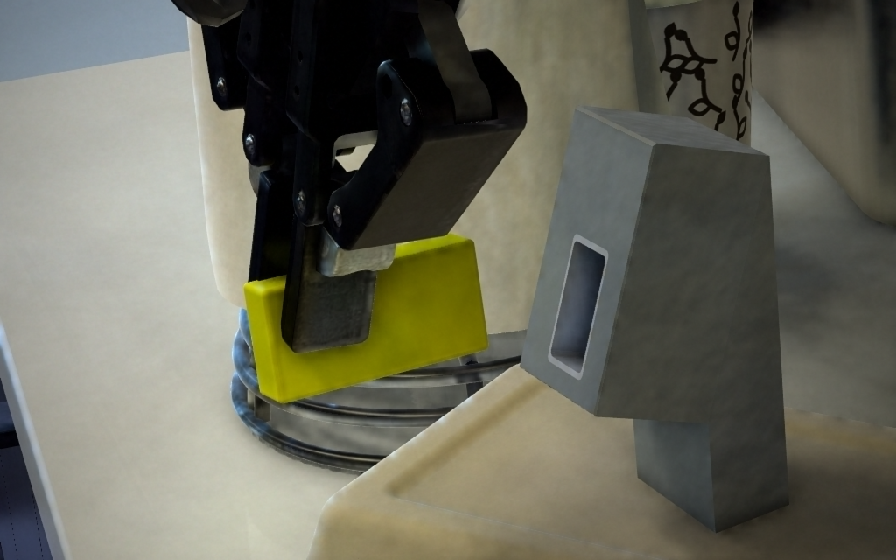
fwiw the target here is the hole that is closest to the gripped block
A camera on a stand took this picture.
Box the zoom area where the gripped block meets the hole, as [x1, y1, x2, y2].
[160, 40, 680, 560]
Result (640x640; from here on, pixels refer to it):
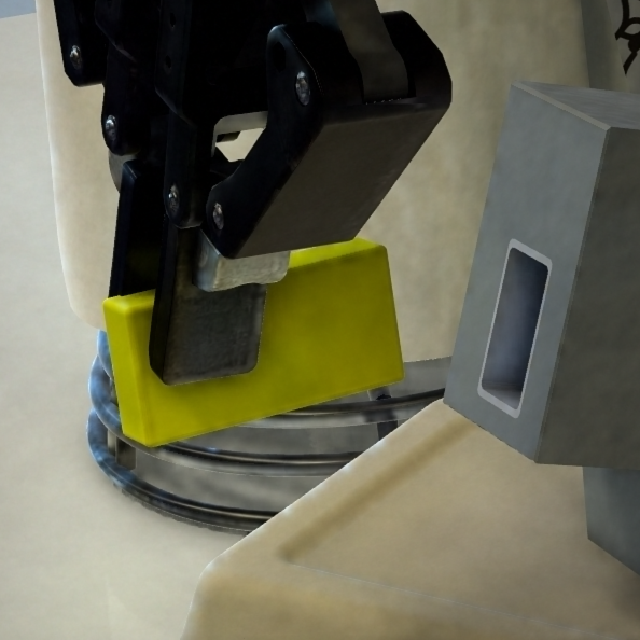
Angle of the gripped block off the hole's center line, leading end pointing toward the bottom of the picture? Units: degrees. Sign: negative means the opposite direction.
-17
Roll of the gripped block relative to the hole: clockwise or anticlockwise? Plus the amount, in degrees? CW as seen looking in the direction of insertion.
anticlockwise, 8 deg
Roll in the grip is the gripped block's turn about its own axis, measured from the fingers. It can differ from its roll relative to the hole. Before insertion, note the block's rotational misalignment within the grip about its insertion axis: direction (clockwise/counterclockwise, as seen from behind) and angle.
Counterclockwise, 22°
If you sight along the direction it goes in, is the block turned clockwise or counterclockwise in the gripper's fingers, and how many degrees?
Counterclockwise, 22 degrees
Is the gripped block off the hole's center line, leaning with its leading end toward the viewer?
yes
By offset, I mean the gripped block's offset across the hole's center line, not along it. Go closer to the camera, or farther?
Closer.
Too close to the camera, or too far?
Too far.
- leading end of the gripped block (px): (382, 307)
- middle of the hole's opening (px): (514, 328)
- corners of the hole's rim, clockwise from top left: (510, 245), (549, 267), (517, 411), (480, 387)
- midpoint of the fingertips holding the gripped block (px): (182, 345)
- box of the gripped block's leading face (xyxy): [358, 235, 407, 381]
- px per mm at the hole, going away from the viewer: 2.5
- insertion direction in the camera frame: [0.87, 0.07, 0.49]
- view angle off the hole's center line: 58 deg
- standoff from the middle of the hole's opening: 31 mm
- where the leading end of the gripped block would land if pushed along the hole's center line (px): (512, 318)
